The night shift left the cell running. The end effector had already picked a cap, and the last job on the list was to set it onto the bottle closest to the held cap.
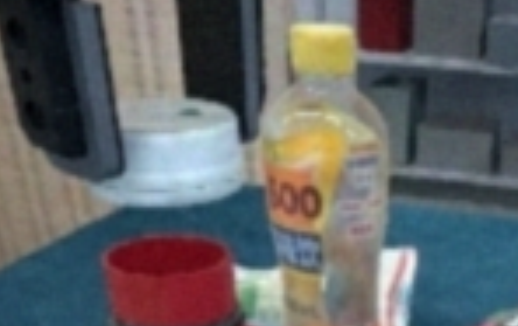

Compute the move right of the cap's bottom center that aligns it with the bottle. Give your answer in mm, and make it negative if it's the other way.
-2.6
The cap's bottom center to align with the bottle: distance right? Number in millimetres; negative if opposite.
-2.6
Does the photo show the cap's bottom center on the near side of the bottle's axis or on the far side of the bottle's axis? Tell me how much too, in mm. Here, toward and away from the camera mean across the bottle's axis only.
Hard to tell from this view: probably between 3.0 mm to the far side and 16.0 mm to the far side. I'd look again from closer, or from another side.
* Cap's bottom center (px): x=167, y=183
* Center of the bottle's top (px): x=167, y=255
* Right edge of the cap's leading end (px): x=243, y=180
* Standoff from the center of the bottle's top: 17.8 mm
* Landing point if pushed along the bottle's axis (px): x=176, y=248
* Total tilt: 1.3°
